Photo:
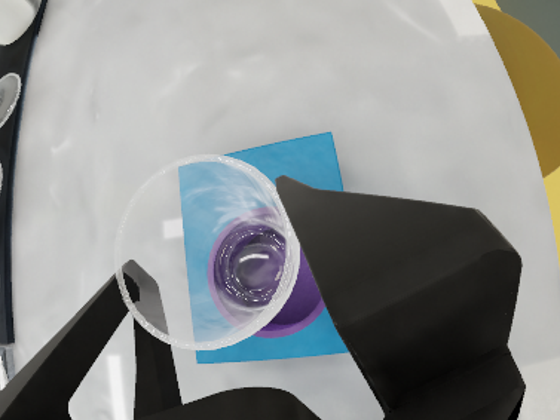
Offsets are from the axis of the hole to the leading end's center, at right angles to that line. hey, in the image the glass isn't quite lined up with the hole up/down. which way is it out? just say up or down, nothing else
up

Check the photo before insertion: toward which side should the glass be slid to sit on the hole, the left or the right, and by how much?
The right, 4.8 mm
